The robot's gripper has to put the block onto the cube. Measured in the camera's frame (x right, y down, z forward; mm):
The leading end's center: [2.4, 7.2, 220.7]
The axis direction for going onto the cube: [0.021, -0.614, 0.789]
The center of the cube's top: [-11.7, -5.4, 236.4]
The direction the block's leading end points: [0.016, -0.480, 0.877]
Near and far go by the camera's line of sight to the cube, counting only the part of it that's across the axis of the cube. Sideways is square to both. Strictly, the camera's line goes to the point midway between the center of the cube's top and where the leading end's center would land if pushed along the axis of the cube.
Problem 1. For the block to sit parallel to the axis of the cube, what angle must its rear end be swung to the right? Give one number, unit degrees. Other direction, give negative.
0
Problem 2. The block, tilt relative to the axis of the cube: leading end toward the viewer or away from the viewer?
away
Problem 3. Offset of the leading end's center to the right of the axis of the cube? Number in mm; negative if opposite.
14.5
